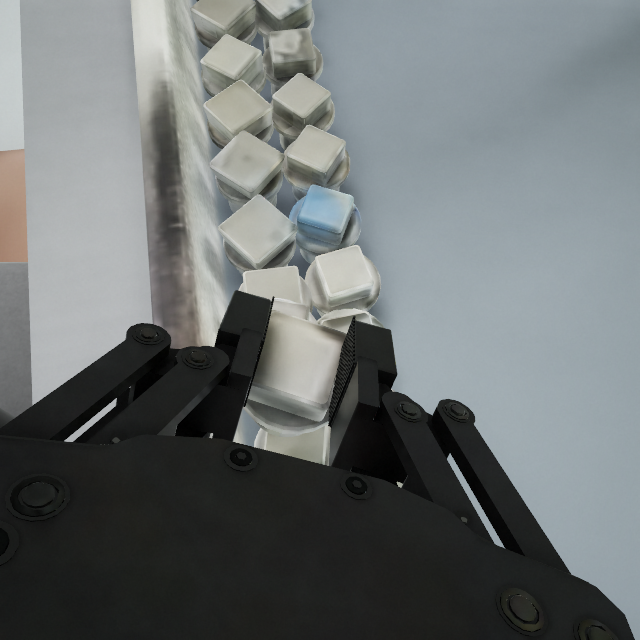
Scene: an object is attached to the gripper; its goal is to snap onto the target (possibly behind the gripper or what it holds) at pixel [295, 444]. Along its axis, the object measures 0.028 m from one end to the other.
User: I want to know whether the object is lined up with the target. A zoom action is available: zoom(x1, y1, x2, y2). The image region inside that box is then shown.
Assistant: zoom(170, 320, 400, 550)
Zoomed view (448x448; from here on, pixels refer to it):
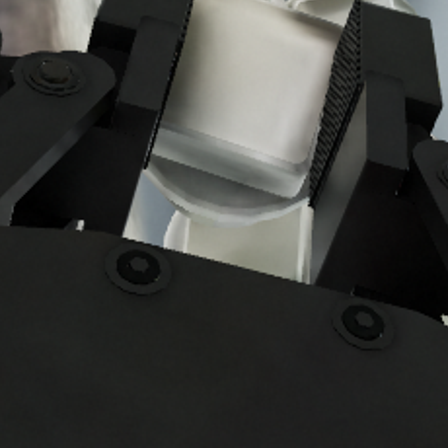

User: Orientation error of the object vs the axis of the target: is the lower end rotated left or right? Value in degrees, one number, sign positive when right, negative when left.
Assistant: -7

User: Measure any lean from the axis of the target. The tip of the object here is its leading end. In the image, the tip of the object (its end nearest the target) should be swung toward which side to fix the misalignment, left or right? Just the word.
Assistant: right
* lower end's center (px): (224, 159)
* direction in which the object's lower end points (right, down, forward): [-0.15, 0.47, 0.87]
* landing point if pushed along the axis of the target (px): (230, 210)
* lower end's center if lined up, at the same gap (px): (241, 195)

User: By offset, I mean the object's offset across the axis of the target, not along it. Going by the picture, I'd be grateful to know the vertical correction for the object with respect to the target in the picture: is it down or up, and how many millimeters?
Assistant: Down, 5 mm

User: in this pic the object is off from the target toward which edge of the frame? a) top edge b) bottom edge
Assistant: a

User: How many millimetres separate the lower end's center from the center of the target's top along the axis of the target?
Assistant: Hard to tell from nearly end-on: roughly 14 to 34 mm. A look from the side would help.
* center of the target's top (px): (244, 241)
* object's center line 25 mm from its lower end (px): (246, 83)
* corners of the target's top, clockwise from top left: (191, 179), (307, 188), (299, 307), (178, 297)

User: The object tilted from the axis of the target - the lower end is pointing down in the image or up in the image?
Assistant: down

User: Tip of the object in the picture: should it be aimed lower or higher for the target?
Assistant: higher
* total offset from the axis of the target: 5 mm
